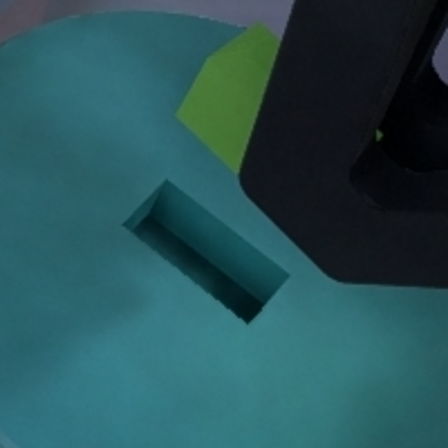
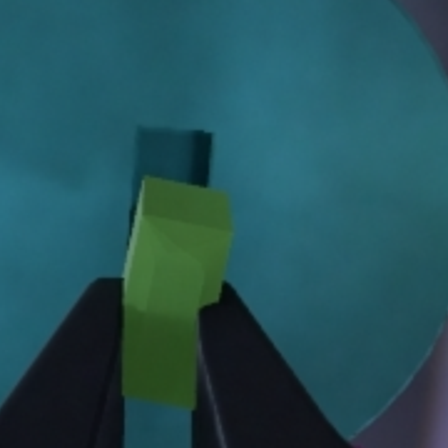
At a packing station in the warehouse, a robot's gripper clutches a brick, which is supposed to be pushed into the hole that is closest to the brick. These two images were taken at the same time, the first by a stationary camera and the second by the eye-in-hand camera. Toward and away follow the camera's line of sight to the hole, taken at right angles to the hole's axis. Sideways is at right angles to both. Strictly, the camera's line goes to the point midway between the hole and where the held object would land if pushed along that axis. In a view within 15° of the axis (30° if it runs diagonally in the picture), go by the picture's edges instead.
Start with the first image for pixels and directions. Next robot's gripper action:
Roll the brick 7.2 degrees counterclockwise, as seen from its back end. Then push it straight in.
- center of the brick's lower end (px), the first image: (259, 152)
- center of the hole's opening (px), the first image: (206, 250)
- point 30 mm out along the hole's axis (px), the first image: (305, 79)
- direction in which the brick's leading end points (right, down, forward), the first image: [-0.25, 0.60, 0.76]
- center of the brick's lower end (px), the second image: (168, 266)
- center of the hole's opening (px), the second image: (169, 205)
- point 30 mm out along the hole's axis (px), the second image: (168, 327)
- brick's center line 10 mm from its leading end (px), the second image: (168, 315)
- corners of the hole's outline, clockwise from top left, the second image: (136, 126), (215, 132), (203, 284), (124, 277)
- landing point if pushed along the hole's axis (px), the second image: (169, 202)
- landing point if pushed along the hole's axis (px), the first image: (203, 248)
